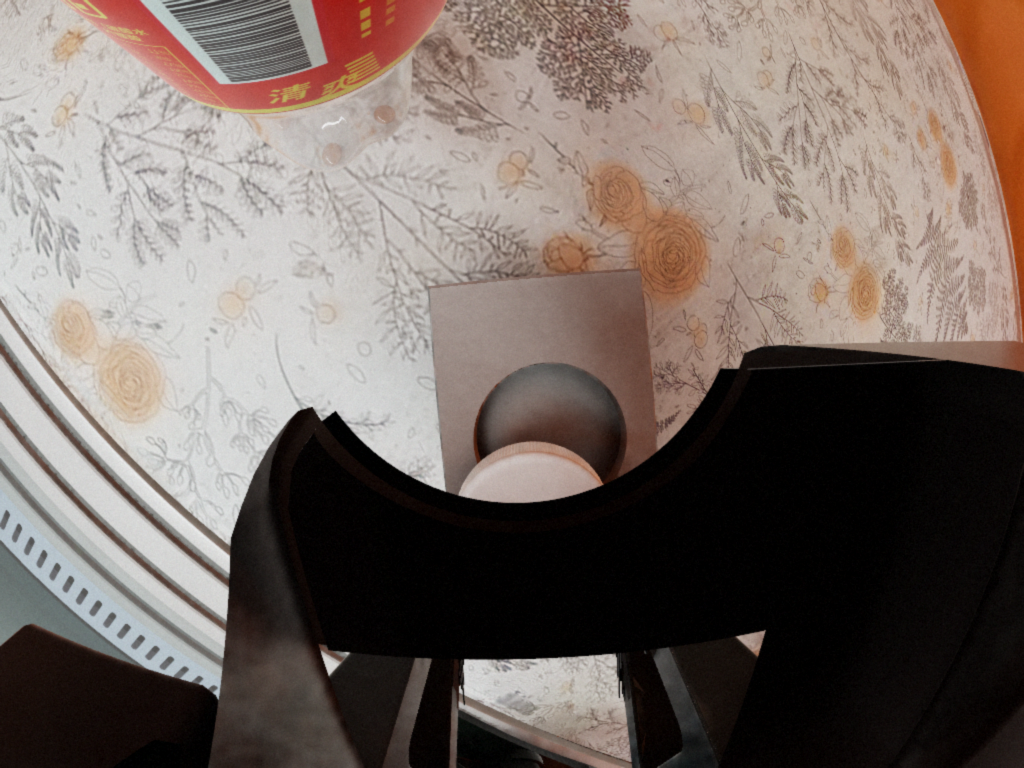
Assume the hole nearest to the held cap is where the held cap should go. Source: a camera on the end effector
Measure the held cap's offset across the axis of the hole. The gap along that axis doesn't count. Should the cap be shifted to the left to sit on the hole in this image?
No
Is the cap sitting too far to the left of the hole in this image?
Yes
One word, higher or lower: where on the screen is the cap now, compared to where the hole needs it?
lower
